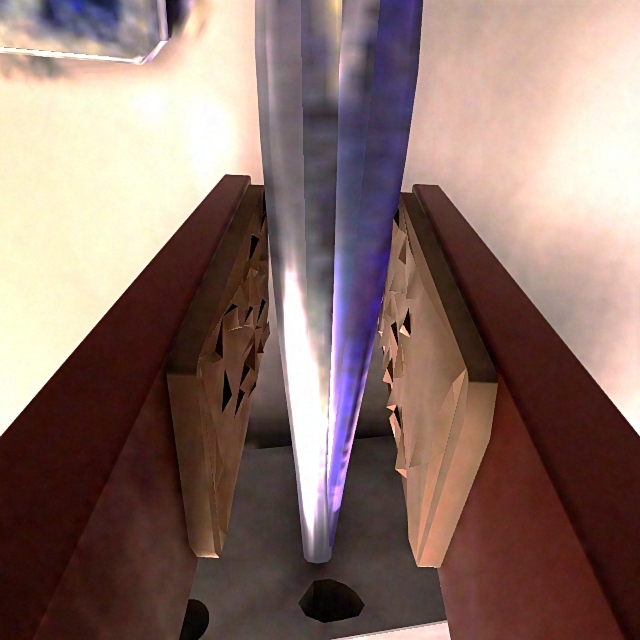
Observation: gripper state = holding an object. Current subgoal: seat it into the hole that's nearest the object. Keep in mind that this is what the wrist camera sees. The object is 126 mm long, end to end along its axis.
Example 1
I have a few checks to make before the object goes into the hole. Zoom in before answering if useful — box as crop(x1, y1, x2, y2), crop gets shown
crop(210, 450, 400, 640)
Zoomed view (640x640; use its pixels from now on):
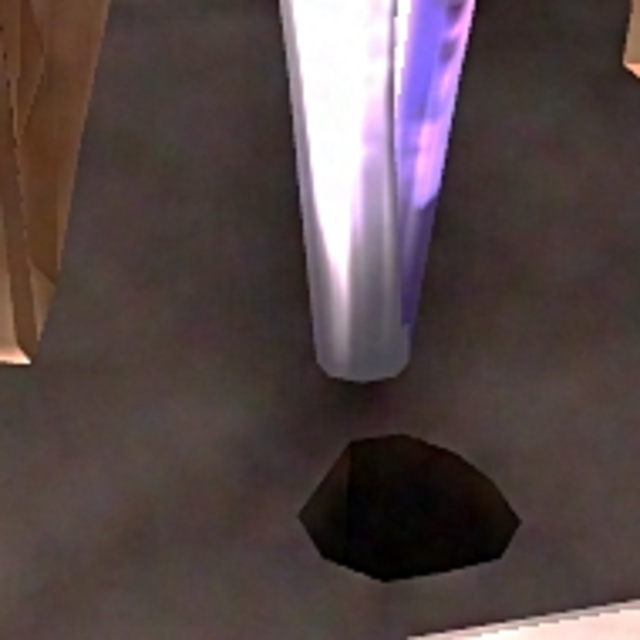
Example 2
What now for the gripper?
Move the object 3.3 mm right and 7.9 mm closer to the camera. Then slide it straight in.
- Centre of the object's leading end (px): (362, 359)
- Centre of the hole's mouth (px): (406, 503)
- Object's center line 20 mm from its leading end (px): (369, 162)
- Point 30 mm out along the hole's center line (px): (432, 184)
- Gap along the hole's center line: 1.8 mm
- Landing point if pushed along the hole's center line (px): (361, 376)
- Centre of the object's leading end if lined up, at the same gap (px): (407, 487)
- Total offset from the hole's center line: 8.6 mm
